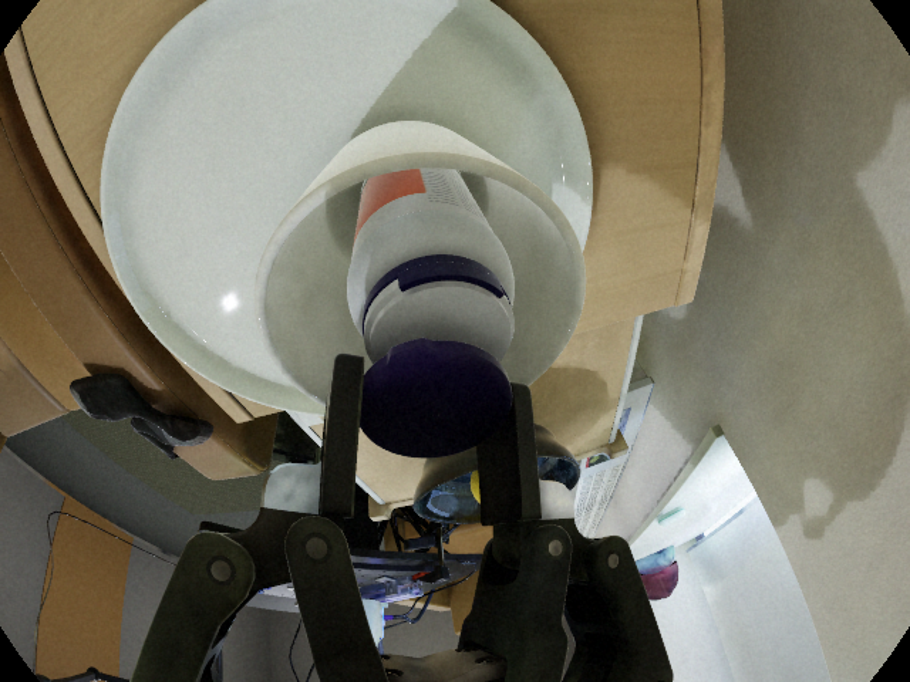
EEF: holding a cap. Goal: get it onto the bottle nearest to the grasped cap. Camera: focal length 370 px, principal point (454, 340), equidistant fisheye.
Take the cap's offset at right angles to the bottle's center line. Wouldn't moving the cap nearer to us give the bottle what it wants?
Yes
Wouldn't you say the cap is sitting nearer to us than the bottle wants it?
No
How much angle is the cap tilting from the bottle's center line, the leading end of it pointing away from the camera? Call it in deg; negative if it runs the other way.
5
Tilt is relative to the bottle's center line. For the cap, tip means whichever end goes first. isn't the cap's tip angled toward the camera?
no
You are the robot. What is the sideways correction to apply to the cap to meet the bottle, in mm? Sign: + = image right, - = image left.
+4 mm
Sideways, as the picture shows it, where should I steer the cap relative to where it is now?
Further right
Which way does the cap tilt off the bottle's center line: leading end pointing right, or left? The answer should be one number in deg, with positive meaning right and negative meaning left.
-1
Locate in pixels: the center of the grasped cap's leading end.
(432, 399)
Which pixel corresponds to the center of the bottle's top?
(442, 346)
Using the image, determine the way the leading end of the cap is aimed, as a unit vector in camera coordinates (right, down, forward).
[-0.16, -0.61, 0.78]
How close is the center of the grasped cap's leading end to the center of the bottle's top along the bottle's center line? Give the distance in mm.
8 mm
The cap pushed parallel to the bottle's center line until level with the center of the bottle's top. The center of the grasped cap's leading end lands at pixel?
(429, 375)
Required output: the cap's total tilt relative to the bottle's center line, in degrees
5°
